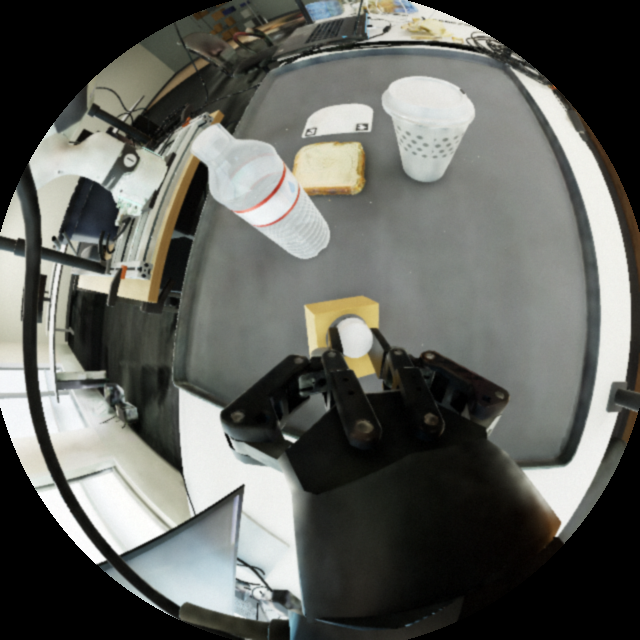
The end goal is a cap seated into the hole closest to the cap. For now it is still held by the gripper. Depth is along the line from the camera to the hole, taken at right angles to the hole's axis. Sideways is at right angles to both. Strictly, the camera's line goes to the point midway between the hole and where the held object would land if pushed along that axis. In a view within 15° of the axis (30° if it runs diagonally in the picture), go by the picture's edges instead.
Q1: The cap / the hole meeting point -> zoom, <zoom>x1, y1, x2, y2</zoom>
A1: <zoom>300, 280, 400, 380</zoom>
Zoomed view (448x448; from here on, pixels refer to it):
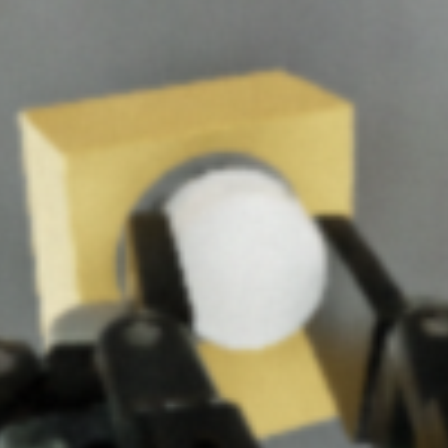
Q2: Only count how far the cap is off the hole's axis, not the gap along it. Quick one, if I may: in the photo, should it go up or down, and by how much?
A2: Down, 2.6 mm
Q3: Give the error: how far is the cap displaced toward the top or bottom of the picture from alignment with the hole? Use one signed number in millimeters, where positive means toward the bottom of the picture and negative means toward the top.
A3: -2.6 mm
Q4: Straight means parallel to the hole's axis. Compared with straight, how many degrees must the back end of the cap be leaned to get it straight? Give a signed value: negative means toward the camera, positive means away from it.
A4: +15.8°
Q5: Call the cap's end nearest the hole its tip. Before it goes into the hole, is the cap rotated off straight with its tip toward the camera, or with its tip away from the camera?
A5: It's rotated with its tip away from the camera.
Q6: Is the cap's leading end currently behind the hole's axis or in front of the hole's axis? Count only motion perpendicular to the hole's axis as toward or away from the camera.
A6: in front
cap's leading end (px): (231, 247)
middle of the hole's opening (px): (213, 250)
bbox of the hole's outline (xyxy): [132, 167, 290, 329]
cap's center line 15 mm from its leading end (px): (249, 272)
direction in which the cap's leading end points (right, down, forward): [-0.05, -0.20, 0.98]
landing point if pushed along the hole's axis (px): (198, 218)
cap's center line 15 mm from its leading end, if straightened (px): (272, 281)
